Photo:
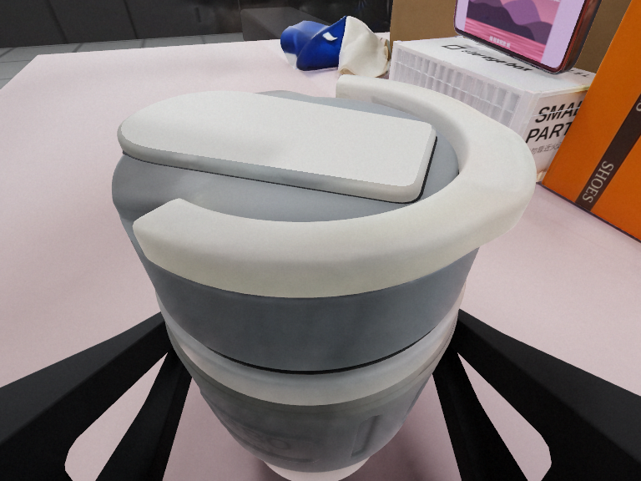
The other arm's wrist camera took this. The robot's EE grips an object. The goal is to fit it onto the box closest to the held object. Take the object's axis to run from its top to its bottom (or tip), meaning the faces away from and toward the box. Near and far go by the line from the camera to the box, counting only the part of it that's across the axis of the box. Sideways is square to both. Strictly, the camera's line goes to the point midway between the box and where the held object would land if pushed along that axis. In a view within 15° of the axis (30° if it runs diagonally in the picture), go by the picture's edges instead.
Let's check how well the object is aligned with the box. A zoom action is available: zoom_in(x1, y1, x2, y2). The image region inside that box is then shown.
zoom_in(270, 0, 640, 370)
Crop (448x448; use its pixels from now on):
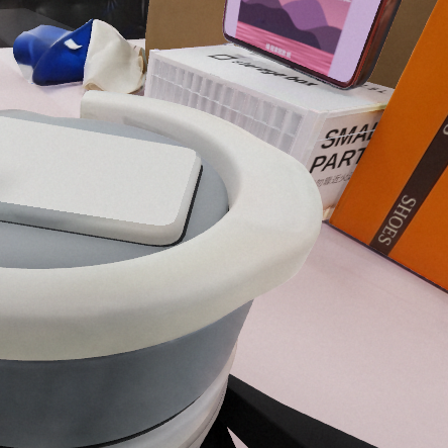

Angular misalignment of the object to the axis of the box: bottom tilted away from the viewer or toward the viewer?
away

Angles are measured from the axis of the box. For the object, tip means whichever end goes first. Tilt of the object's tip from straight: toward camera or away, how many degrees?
Away, 9°

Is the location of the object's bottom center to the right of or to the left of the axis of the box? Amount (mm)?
right, 11 mm

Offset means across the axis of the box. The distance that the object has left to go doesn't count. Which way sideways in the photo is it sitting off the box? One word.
right

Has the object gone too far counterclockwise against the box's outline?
No

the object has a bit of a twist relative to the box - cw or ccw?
cw

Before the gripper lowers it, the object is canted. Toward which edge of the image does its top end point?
Left

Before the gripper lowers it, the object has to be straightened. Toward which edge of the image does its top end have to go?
Right

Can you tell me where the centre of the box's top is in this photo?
[262, 69]

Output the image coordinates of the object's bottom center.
[280, 61]

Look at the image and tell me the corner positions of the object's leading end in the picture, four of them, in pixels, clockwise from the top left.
[225, 41], [234, 39], [354, 88], [342, 92]

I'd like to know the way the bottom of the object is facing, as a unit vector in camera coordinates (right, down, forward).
[0.16, 0.66, 0.73]

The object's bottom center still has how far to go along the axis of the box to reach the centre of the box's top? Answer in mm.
7 mm

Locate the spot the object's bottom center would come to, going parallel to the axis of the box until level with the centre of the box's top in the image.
[277, 70]
